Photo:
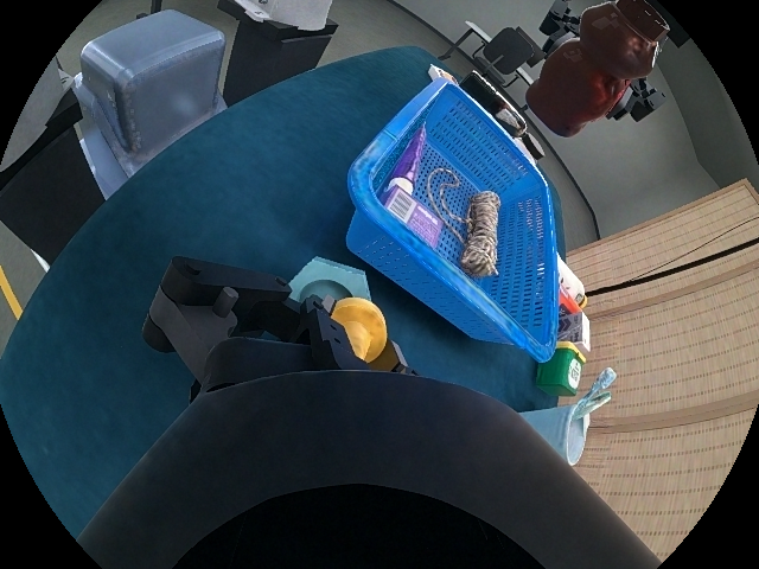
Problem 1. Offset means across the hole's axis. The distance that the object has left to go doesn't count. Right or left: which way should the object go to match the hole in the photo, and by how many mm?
Left, 20.9 mm
